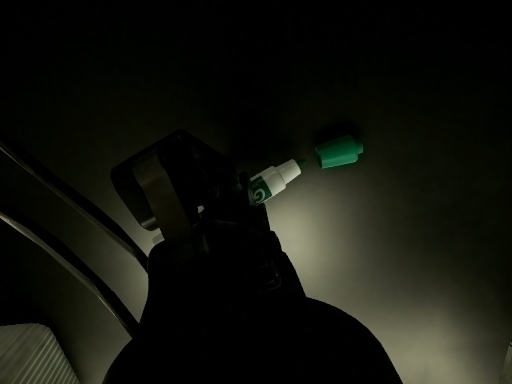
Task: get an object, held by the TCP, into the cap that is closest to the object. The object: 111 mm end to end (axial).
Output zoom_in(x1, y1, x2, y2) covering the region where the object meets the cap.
zoom_in(230, 110, 340, 220)
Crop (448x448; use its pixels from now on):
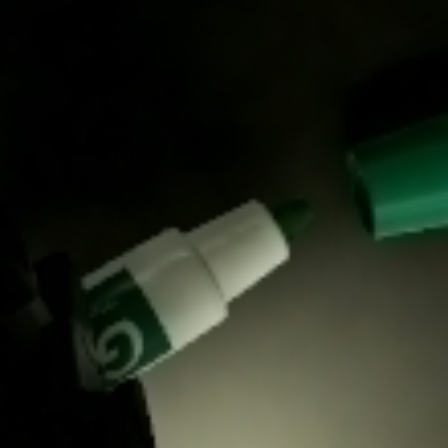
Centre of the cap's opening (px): (360, 193)
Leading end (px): (307, 206)
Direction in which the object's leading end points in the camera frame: [0.85, -0.52, 0.07]
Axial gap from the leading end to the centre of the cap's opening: 9.2 mm
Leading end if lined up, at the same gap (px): (306, 207)

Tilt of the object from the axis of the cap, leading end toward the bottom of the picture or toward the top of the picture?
Up

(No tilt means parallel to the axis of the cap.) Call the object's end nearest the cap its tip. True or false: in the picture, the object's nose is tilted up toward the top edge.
True

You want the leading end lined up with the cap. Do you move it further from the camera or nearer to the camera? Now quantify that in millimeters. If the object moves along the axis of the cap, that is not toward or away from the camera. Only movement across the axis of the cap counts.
Hard to tell from this view: probably between 2.0 mm nearer and 17.0 mm further. A closer look or another angle would help.
